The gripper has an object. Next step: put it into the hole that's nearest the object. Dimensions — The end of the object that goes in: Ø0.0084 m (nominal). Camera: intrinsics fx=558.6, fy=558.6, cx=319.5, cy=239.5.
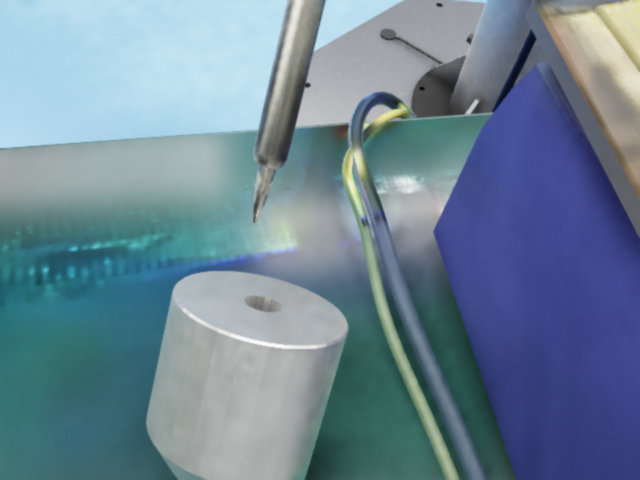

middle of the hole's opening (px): (263, 303)
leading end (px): (254, 222)
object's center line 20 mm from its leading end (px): (273, 143)
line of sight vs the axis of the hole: 69 degrees
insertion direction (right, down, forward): [-0.25, 0.94, 0.23]
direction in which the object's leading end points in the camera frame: [-0.25, 0.95, 0.20]
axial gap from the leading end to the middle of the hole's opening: 20.3 mm
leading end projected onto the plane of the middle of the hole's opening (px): (236, 297)

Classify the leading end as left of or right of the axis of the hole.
left

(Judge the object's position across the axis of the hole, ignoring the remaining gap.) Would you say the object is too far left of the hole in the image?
Yes

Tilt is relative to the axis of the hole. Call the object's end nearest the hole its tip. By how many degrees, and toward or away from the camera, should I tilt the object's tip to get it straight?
2 degrees, away from the camera.

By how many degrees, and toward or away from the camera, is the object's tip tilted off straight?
2 degrees, toward the camera.
